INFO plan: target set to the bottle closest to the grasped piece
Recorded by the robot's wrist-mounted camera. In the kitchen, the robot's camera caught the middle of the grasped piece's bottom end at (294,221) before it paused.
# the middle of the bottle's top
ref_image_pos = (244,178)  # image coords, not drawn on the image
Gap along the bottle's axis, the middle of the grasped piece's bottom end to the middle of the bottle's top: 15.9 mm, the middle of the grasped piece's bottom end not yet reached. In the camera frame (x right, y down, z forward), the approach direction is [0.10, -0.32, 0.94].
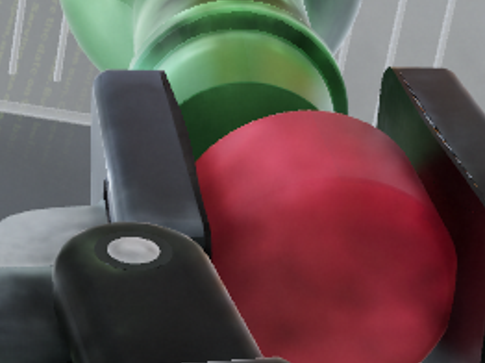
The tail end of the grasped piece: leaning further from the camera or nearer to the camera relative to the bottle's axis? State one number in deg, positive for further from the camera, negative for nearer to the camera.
9
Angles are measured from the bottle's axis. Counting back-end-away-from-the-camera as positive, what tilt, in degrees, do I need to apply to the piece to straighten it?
-9 degrees
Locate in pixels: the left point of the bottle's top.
(143,196)
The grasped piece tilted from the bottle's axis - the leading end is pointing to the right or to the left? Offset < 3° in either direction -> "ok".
Left
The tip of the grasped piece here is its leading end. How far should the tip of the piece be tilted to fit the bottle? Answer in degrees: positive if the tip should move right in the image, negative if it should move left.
+5°
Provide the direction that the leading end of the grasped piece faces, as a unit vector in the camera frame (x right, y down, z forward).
[-0.02, -0.44, 0.90]
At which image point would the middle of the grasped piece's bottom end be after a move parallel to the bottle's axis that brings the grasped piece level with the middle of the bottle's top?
(280,160)
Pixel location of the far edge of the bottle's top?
(262,269)
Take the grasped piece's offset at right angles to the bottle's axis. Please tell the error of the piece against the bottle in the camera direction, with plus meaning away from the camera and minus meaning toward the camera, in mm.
-1.3 mm
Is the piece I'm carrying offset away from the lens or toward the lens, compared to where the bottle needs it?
It's offset toward the lens.
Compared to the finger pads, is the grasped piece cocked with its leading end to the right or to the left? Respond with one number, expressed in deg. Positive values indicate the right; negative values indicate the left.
-1
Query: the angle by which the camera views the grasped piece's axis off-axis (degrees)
33
